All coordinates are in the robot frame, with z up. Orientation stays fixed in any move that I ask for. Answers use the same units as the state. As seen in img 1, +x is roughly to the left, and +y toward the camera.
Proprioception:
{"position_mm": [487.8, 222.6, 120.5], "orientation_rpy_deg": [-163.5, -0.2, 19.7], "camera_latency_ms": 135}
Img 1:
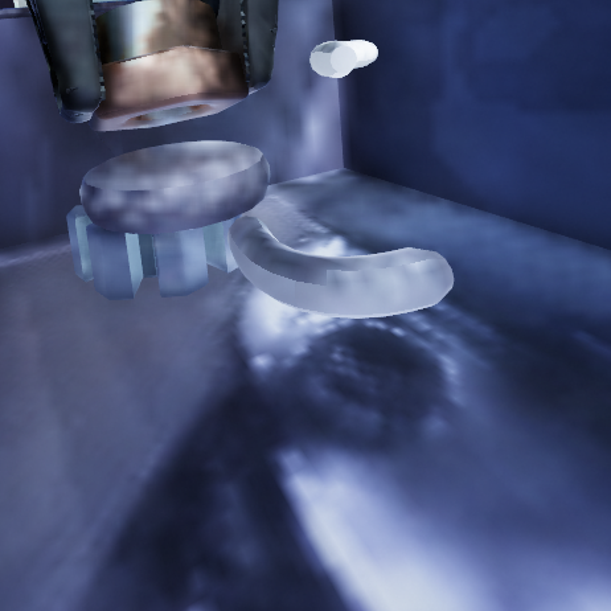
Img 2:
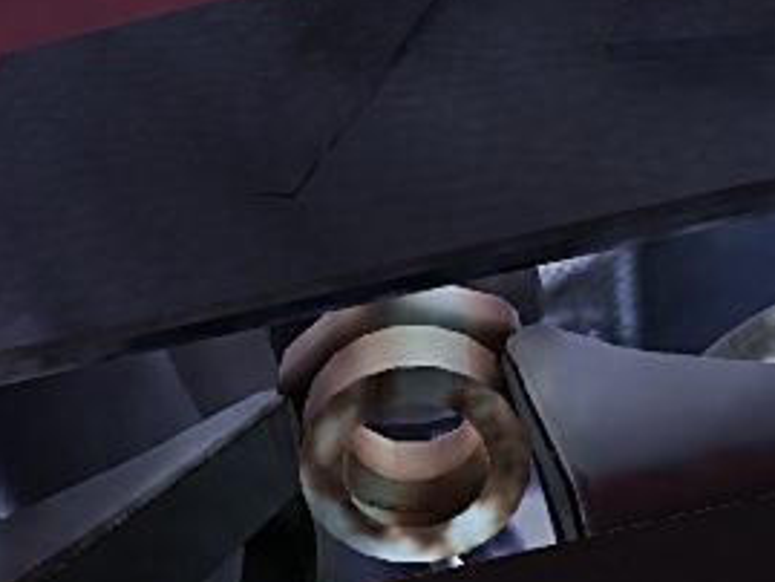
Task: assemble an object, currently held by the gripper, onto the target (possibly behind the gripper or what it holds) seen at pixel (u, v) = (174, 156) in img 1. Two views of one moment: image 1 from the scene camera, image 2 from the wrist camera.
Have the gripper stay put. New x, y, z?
[487.8, 222.6, 120.5]
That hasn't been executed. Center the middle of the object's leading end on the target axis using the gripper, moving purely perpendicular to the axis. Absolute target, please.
[487.8, 222.2, 120.5]
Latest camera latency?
135 ms
